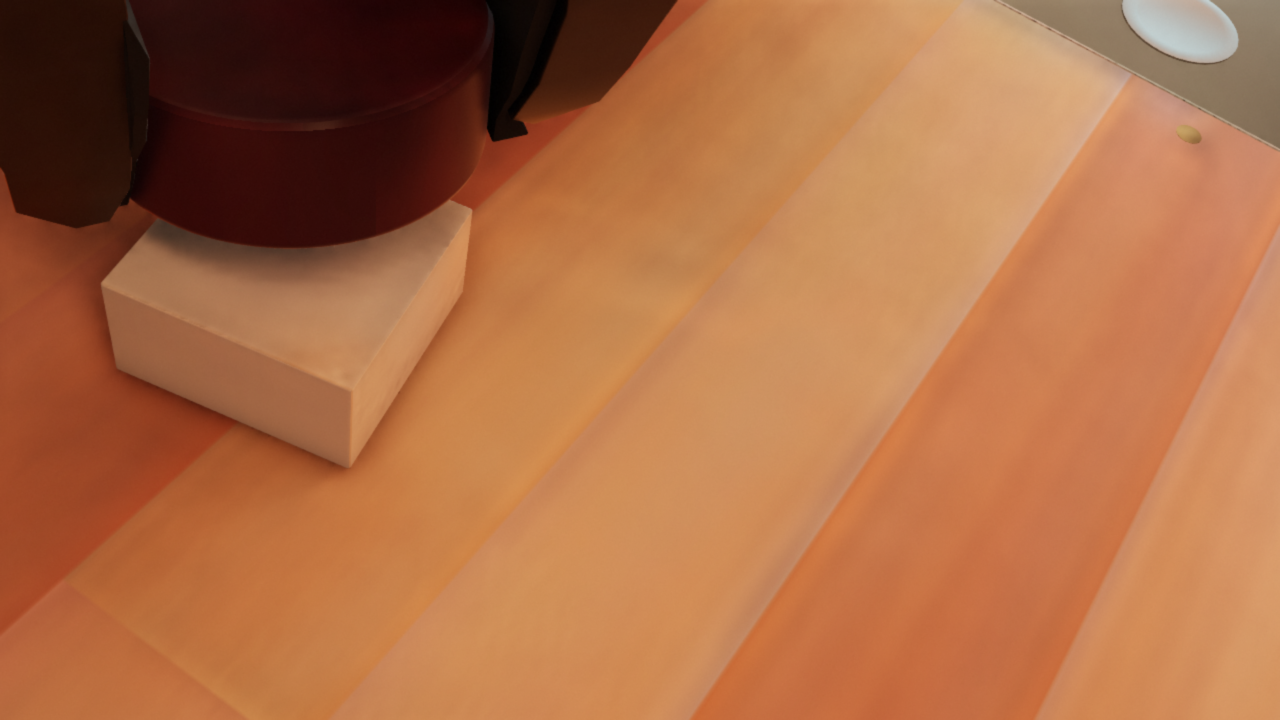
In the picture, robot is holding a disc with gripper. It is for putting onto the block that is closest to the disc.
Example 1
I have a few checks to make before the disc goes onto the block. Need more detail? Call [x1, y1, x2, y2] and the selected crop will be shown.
[0, 0, 620, 620]
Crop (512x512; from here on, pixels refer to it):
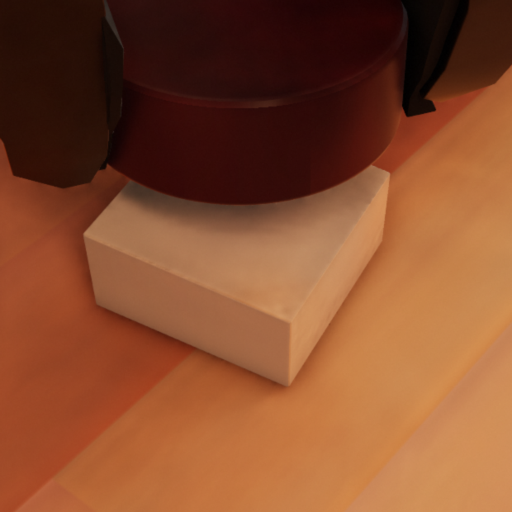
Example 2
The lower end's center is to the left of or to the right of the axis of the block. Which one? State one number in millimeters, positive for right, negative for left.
0.4
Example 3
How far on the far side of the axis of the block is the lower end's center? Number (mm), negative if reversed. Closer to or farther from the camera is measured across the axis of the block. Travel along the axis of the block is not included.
7.4
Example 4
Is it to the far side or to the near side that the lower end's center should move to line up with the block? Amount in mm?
near side, 7.4 mm
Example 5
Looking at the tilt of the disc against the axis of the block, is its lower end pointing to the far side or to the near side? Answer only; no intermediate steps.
near side
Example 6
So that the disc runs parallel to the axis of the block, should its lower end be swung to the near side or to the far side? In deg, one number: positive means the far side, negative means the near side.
8
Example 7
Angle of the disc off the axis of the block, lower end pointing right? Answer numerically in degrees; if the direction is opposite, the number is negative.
2
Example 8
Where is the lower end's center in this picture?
(245, 109)
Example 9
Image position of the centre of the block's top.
(244, 201)
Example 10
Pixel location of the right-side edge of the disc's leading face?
(400, 107)
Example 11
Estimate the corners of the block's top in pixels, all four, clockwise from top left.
(203, 93), (393, 171), (291, 324), (79, 234)
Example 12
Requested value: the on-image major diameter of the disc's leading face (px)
319 px
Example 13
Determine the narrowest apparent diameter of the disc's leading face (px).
187 px
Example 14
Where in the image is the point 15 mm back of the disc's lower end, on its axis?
(238, 7)
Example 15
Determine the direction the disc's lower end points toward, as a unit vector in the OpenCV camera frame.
[-0.11, 0.71, 0.70]
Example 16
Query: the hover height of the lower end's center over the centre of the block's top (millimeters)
9.7 mm
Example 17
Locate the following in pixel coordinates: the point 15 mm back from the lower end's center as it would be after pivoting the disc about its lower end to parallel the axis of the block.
(243, 18)
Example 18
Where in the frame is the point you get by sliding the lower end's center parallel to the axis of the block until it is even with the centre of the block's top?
(246, 160)
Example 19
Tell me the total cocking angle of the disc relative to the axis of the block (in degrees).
8 deg
